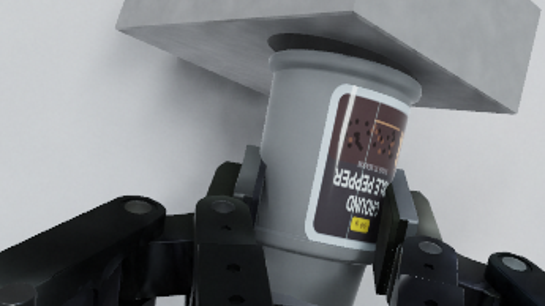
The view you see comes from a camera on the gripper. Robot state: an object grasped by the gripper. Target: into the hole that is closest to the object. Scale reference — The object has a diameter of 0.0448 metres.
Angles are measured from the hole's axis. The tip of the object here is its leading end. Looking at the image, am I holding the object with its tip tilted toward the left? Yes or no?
Yes
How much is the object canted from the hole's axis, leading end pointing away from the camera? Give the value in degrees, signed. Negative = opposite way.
-1
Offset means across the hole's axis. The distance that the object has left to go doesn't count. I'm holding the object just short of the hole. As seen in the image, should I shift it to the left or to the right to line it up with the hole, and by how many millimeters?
To the left, 2 mm
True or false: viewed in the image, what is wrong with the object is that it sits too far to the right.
True
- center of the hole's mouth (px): (341, 63)
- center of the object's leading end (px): (346, 72)
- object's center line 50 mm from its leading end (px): (307, 244)
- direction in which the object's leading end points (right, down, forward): [0.22, -0.96, 0.15]
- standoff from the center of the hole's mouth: 3 mm
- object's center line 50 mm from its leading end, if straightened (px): (298, 242)
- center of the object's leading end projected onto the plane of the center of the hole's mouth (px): (349, 61)
